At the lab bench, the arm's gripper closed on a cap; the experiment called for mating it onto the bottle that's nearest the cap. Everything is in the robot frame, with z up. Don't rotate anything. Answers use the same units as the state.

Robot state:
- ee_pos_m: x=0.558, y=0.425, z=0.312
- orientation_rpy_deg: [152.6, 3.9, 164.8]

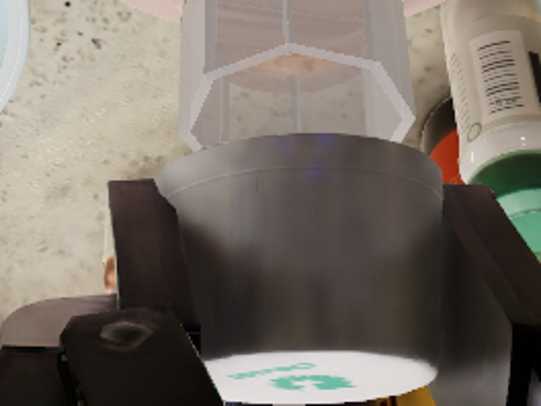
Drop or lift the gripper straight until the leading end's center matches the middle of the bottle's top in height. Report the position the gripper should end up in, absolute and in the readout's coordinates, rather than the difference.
x=0.558, y=0.425, z=0.305
